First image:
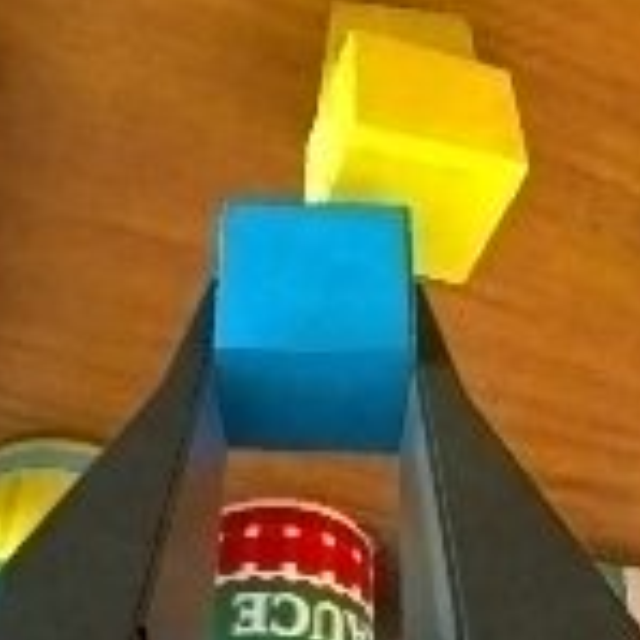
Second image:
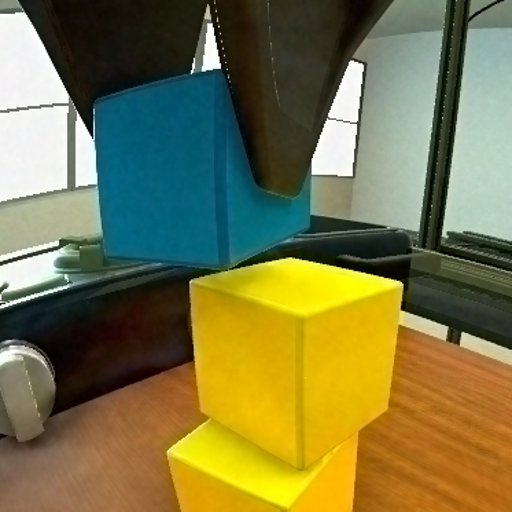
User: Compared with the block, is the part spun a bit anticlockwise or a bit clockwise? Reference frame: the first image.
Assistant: anticlockwise
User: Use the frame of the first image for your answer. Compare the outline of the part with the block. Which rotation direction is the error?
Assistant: Counterclockwise
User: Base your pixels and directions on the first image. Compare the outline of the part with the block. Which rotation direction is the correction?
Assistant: Clockwise
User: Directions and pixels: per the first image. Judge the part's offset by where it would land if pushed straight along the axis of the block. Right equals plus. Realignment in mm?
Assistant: 16.2 mm
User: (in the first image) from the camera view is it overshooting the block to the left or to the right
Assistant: to the left
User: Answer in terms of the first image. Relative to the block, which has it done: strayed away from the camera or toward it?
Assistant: away
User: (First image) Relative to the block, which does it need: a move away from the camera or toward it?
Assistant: toward
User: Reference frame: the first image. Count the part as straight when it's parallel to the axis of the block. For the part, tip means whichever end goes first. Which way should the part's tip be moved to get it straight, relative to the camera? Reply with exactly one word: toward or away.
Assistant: away
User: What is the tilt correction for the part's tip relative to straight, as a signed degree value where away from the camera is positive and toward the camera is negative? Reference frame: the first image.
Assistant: +6°
